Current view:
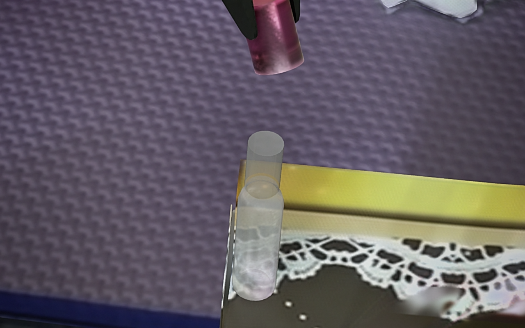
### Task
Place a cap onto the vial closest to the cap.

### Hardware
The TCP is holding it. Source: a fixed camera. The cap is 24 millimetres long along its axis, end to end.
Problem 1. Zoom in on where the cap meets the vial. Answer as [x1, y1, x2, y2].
[140, 0, 400, 260]
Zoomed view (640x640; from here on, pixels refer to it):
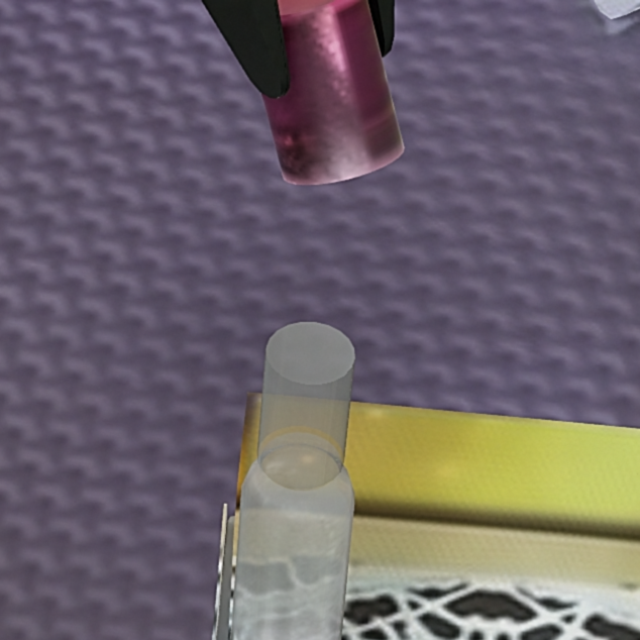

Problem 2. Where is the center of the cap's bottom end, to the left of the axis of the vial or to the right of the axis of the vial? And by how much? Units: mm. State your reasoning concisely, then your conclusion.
Bottom at (343, 163), vial at (310, 352)
Gap along the axis ≈ 35.9 mm
Pushed straight on, it lands at (324, 352)
Its miss has a component of 14.2 px to the right
Scale that way ≈ 7.14 px/mm
Offset = 14.2 / 7.14 = 2.0 mm
Final answer: right, 2.0 mm

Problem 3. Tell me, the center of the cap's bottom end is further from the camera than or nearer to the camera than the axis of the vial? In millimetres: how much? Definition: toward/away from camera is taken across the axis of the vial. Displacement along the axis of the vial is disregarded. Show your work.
Bottom at (343, 163), vial at (310, 352)
Gap along the axis ≈ 35.9 mm
Pushed straight on, it lands at (324, 352)
Its miss has a component of 2.2 px further from the camera
Scale that way ≈ 5.01 px/mm
Offset = 2.2 / 5.01 = 0.4 mm
Final answer: further, 0.4 mm

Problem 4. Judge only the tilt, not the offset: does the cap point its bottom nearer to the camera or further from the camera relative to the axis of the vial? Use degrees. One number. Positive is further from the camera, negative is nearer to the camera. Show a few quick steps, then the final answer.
If it were straight, the cap would be seen about 48° from end-on
It's seen about 75° from end-on
Its tail end leans 75 - 48 = 27° further from the camera, so its bottom points nearer to the camera
Final answer: -27

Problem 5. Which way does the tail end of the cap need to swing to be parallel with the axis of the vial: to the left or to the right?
right

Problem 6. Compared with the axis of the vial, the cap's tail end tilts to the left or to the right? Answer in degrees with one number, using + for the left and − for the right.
19
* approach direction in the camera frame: [-0.07, 0.70, 0.71]
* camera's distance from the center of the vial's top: 66.2 cm
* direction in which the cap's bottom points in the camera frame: [0.24, 0.92, 0.31]
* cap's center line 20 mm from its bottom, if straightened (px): (354, 51)
